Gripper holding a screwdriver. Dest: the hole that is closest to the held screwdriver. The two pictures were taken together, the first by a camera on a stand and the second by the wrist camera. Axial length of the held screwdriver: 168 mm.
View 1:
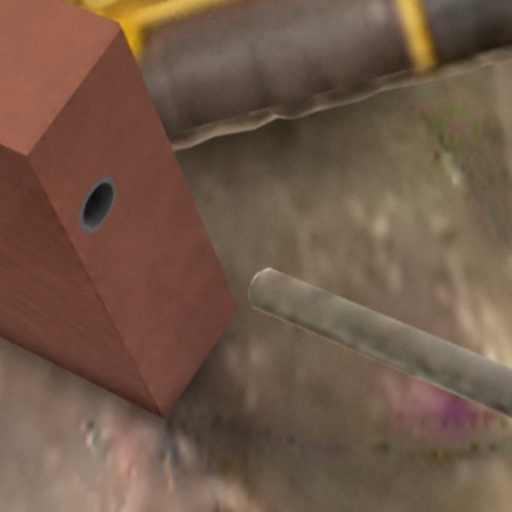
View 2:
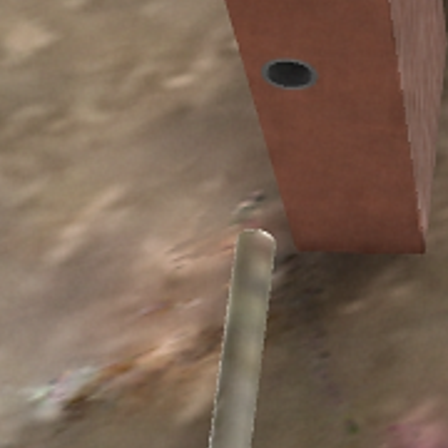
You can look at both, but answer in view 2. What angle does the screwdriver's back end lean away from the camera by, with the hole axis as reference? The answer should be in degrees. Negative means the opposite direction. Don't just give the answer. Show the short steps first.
If it were straight, the screwdriver would be seen about 62° from end-on
It's seen about 61° from end-on
Its back end leans 62 - 61 = 1° towards the camera, so its leading end points away from the camera
Final answer: -1
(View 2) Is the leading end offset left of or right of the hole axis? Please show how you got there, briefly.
Leading end at [256, 236], hole at [289, 74]
Gap along the axis ≈ 27.1 mm
Pushed straight in, it lands at [279, 72]
Its miss has a component of 10.3 px left
Scale that way ≈ 6.83 px/mm
Offset = 10.3 / 6.83 = 1.5 mm
Final answer: left
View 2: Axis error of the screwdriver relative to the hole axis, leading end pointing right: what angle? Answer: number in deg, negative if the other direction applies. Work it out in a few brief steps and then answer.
Leading end at [256, 236]
20 mm back along its center line: [237, 363]
If it were straight, that would be at [239, 365]
The difference has a component of 1.9 px left
At about 7.26 px/mm, that's 1.9 / 7.26 = 0.3 mm
Its back end leans asin(0.3 / 20) = 1° that way, so its leading end points right
Final answer: +1
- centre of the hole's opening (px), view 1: [98, 205]
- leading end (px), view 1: [257, 285]
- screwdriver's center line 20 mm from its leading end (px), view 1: [391, 345]
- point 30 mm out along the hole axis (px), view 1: [283, 287]
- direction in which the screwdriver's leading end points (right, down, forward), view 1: [-0.77, -0.34, 0.55]
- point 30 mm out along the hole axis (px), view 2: [264, 256]
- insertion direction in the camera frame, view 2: [0.13, -0.94, 0.31]
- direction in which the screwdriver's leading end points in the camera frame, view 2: [0.14, -0.94, 0.32]
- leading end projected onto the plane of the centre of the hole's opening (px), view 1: [91, 211]
